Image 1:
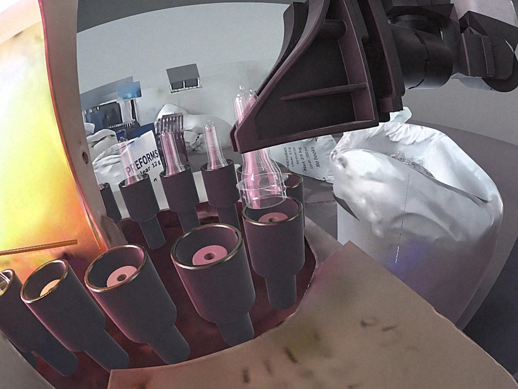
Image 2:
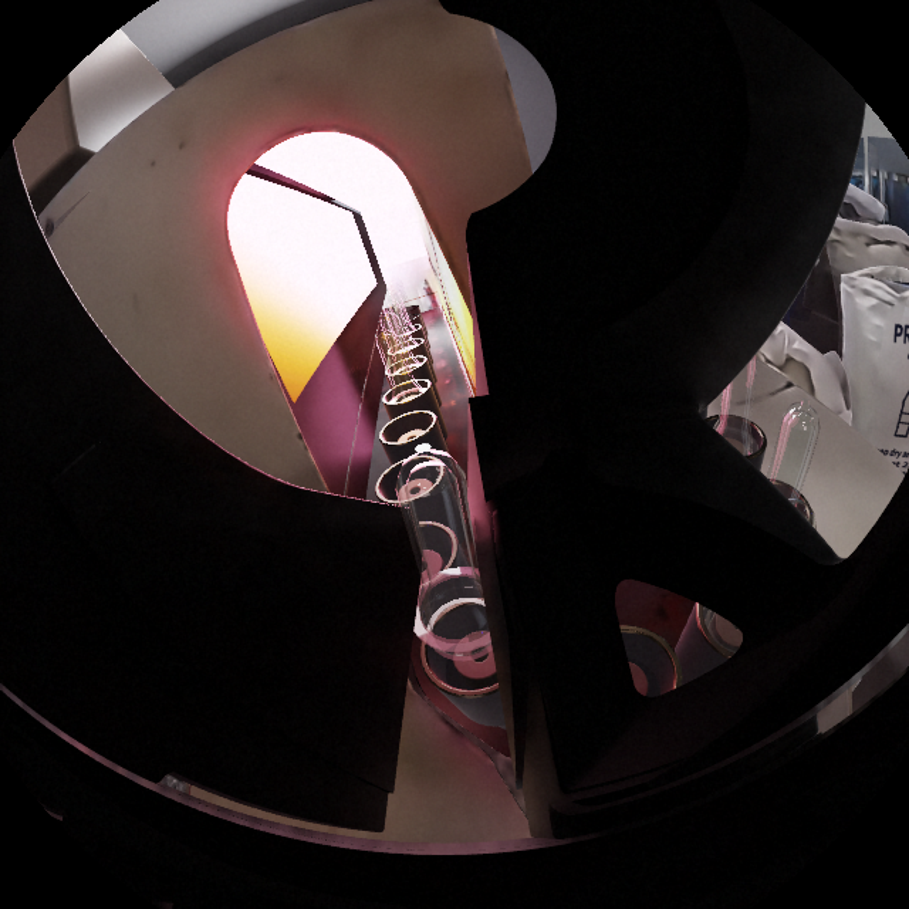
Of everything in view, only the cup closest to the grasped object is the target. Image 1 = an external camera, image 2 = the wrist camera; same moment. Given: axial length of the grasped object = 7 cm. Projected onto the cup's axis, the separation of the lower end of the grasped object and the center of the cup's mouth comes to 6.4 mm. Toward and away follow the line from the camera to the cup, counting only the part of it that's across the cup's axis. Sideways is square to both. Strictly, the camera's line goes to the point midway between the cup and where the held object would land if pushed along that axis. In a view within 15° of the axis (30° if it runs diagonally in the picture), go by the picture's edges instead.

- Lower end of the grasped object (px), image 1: [266, 200]
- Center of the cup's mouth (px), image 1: [271, 207]
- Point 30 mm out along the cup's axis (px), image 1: [266, 162]
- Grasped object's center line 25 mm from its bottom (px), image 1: [257, 161]
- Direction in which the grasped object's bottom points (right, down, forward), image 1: [0.20, 0.93, 0.30]
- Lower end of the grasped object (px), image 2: [464, 627]
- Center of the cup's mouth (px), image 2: [473, 644]
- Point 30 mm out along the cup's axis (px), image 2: [448, 599]
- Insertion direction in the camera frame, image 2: [0.27, 0.79, 0.55]
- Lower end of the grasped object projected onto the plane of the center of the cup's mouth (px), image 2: [469, 636]
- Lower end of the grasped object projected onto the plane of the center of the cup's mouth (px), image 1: [267, 209]

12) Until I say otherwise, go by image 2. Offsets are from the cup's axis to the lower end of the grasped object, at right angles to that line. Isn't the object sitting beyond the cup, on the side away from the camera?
Yes

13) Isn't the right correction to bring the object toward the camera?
Yes

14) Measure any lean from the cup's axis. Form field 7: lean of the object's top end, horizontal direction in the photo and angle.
Right, 8°

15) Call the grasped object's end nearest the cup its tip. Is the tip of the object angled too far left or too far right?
Too far left

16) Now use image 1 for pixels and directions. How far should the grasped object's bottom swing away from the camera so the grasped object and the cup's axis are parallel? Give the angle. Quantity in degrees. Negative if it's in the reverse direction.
7

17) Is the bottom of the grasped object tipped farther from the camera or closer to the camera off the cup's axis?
Closer
